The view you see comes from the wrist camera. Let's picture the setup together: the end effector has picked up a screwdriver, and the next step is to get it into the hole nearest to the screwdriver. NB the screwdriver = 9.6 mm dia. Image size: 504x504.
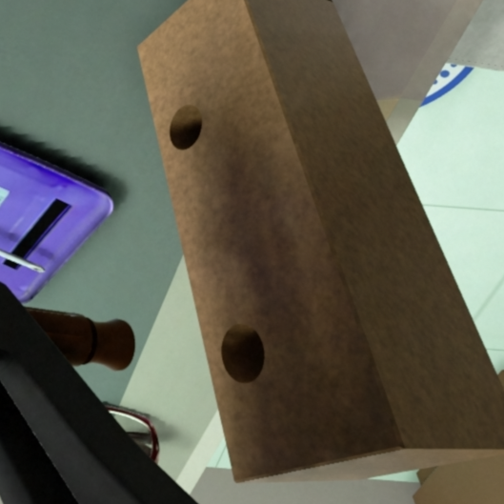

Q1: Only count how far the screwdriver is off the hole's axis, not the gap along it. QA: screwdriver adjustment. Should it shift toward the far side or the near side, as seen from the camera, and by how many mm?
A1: Near side, 9.4 mm

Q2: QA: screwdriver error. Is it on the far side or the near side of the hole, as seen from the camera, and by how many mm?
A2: Far side, 9.4 mm
